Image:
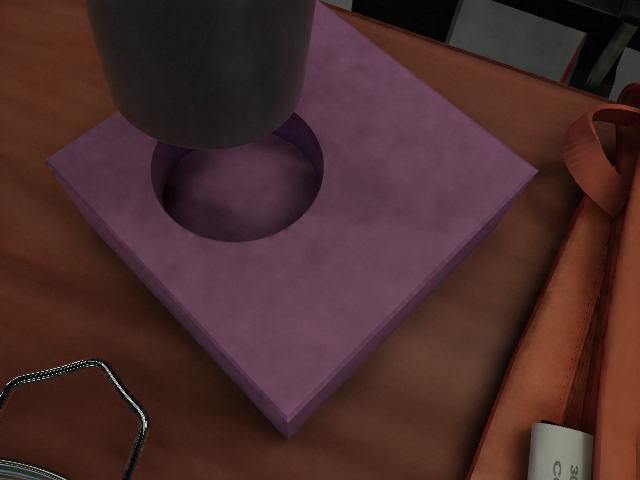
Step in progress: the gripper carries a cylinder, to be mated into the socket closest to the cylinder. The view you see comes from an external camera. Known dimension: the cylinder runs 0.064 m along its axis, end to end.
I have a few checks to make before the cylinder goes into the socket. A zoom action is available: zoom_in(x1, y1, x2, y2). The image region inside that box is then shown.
zoom_in(30, 0, 390, 360)
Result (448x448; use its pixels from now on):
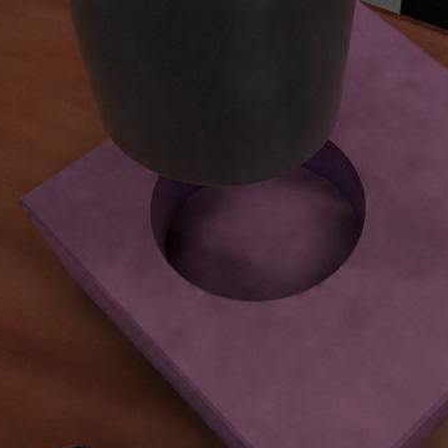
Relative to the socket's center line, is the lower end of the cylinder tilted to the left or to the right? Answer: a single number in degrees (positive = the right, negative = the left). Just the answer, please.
-5
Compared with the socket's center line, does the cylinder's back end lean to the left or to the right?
right
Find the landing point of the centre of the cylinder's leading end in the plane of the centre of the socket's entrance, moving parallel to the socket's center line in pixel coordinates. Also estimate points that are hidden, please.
[235, 173]
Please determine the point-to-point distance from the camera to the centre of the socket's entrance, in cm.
14.8 cm
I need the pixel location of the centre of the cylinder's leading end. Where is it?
[220, 92]
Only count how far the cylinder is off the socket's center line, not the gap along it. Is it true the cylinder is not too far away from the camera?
No
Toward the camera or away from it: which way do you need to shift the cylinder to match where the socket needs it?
Toward
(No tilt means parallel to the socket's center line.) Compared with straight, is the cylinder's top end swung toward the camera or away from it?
The top end is swung away from the camera.
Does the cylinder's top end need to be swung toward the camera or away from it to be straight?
The top end needs to be swung toward the camera.
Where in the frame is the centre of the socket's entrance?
[259, 204]
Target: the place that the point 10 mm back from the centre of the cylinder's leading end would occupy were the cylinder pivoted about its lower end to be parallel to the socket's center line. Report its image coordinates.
[213, 51]
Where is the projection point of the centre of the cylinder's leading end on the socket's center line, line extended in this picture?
[247, 127]
